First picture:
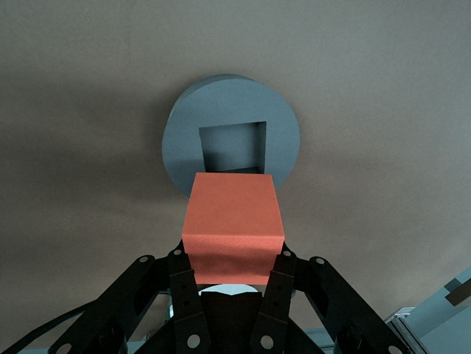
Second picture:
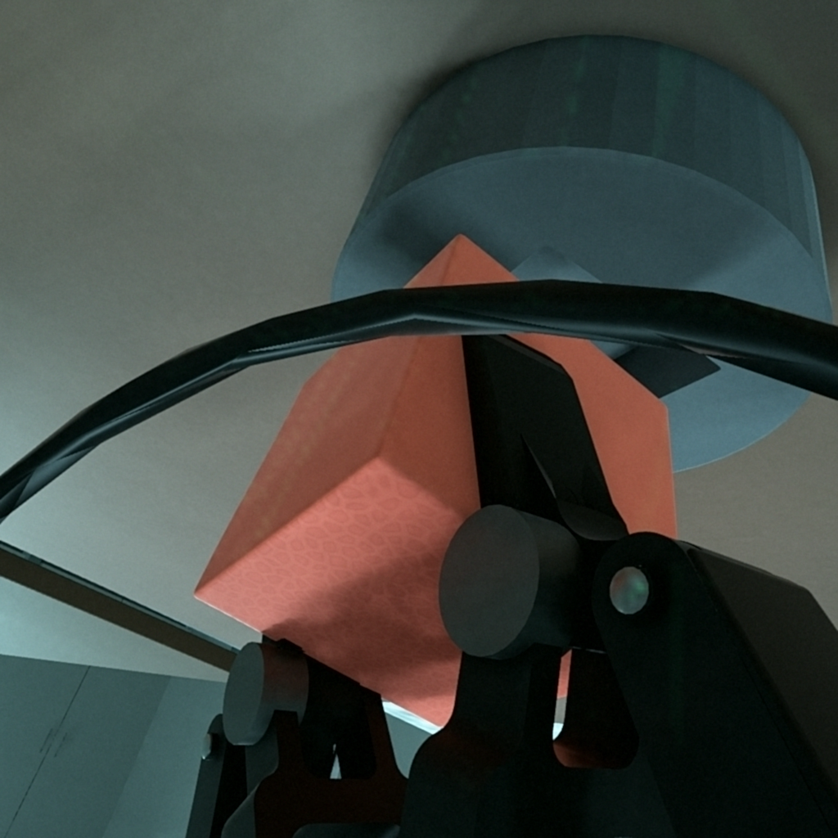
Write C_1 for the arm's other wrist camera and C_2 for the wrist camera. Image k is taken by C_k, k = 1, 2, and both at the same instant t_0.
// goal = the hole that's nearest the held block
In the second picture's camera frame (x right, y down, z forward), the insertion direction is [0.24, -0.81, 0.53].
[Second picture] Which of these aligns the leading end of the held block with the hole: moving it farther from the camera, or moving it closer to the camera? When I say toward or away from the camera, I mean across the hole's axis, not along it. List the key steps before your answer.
The second picture: leading end at [473, 394], hole at [555, 361]
The first picture: leading end at [233, 199], hole at [234, 155]
Let g be the gap along the axis, d the offset away from the second picture's camera, and s the offset to the right in the second picture
s ≈ -18.8 mm
In the second picture it looks 10.2 mm out along the axis: 0.77 g + 0.63 d + 0.04 s = 10.2
In the first picture it looks -16.1 mm across the axis (right is positive): 0.96 d - 0.27 s = -16.1
Solving: g = 32.3 mm, d = -22.1 mm
Final answer: Farther
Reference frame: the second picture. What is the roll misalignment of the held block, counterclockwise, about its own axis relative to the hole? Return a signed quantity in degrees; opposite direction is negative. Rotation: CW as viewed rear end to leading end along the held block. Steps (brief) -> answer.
Across its leading end, its midline runs from [371, 315] to [563, 465]
Matched to the hole, that would run from [366, 319] to [568, 461]
So it's rolled about 3° clockwise
Final answer: -3
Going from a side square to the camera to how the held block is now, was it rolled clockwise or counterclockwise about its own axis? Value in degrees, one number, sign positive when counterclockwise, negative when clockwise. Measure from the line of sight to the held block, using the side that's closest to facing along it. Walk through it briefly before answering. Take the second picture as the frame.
Across its leading end, its midline runs from [371, 315] to [563, 465]
Square to the camera, that would run from [348, 365] to [602, 424]
So it's rolled about 32° clockwise
Final answer: -32
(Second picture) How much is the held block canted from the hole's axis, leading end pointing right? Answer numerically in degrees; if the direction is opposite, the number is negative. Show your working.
Leading end at [473, 394]
50 mm back along its center line: [430, 579]
If it were straight, that would be at [423, 602]
The difference has a component of 5.1 px right
At about 5.39 px/mm, that's 5.1 / 5.39 = 0.9 mm
Its rear end leans asin(0.9 / 50) = 1° that way, so its leading end points left
Final answer: -1
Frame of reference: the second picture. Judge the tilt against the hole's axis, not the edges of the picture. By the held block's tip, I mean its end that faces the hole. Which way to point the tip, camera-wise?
Toward the camera.
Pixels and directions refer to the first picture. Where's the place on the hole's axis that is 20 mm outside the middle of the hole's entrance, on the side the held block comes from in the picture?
[238, 165]
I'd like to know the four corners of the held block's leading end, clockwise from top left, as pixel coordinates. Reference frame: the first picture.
[196, 171], [271, 173], [263, 222], [202, 221]
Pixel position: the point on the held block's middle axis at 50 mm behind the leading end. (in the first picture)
[232, 249]
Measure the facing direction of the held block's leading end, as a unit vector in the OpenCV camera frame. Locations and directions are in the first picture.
[0.00, -0.62, 0.79]
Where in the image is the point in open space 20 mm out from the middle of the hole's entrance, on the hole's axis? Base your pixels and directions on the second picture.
[546, 418]
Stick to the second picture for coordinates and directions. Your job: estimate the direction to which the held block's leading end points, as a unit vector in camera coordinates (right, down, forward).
[0.21, -0.69, 0.69]
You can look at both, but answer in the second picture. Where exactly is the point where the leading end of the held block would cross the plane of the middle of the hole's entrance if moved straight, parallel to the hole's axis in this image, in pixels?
[497, 295]
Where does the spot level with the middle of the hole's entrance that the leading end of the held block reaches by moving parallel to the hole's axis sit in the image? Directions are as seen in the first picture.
[227, 180]
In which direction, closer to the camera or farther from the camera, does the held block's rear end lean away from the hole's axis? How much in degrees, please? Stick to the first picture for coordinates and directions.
Farther, 3°
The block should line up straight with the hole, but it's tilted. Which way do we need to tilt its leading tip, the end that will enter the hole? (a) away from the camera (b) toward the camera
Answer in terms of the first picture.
a
